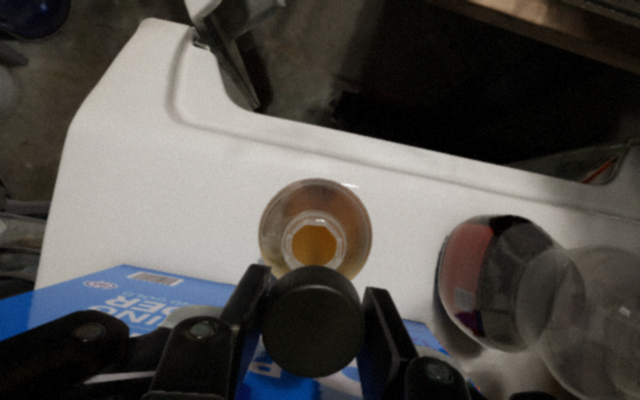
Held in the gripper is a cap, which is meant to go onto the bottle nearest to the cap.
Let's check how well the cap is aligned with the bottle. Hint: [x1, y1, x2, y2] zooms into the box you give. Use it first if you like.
[200, 130, 460, 390]
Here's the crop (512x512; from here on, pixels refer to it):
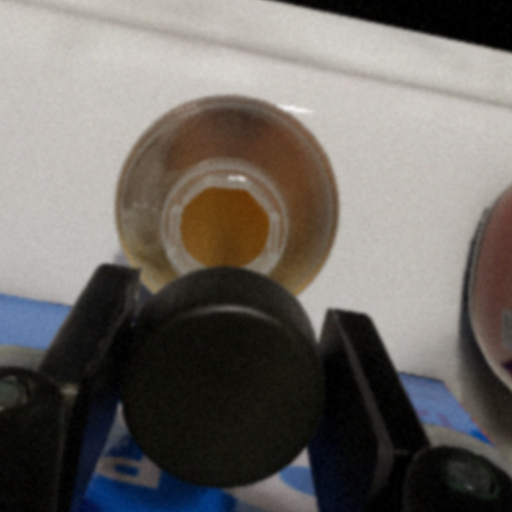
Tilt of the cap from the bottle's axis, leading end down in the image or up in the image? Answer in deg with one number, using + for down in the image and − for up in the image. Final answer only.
-10
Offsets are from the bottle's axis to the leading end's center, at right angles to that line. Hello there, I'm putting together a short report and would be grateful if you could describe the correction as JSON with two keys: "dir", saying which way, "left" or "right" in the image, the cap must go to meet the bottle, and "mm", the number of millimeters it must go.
{"dir": "left", "mm": 0.6}
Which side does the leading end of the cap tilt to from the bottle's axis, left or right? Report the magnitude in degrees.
Left, 1°
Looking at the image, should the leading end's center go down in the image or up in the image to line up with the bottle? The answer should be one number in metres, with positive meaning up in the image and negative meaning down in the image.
0.0142
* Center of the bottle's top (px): [223, 236]
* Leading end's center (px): [223, 355]
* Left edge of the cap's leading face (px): [127, 356]
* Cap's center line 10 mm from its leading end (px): [222, 388]
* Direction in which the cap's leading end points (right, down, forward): [-0.01, -0.17, 0.99]
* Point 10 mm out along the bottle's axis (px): [222, 243]
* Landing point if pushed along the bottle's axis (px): [226, 304]
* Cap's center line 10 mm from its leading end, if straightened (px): [221, 376]
